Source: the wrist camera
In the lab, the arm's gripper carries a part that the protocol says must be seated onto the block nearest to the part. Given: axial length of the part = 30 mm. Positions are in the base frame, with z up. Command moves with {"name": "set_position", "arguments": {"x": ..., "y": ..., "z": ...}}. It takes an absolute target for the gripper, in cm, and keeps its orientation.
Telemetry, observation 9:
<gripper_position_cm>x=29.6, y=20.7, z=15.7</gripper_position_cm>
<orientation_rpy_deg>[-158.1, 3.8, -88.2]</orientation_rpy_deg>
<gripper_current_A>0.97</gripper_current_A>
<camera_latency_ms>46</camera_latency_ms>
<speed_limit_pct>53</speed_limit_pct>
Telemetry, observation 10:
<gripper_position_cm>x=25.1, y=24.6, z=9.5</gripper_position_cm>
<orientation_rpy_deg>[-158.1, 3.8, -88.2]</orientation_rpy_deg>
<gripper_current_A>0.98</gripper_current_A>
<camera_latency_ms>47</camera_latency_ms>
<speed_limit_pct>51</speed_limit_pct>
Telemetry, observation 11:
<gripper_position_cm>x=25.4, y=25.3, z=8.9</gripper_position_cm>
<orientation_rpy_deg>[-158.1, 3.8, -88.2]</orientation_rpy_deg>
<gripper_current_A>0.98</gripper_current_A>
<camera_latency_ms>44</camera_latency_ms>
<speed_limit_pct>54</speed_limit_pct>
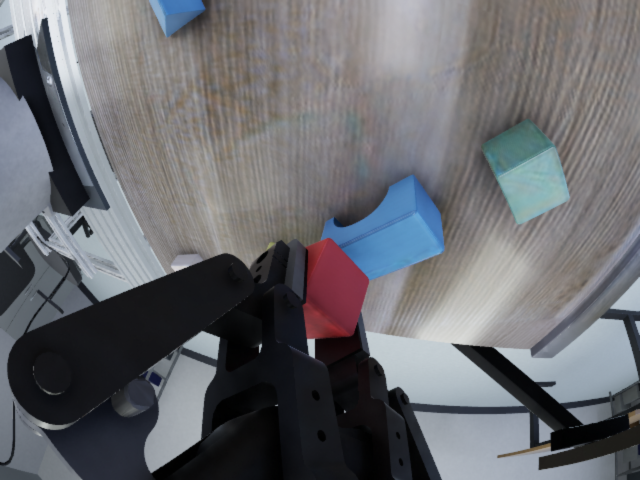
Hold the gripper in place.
{"name": "set_position", "arguments": {"x": 25.4, "y": 25.3, "z": 8.9}}
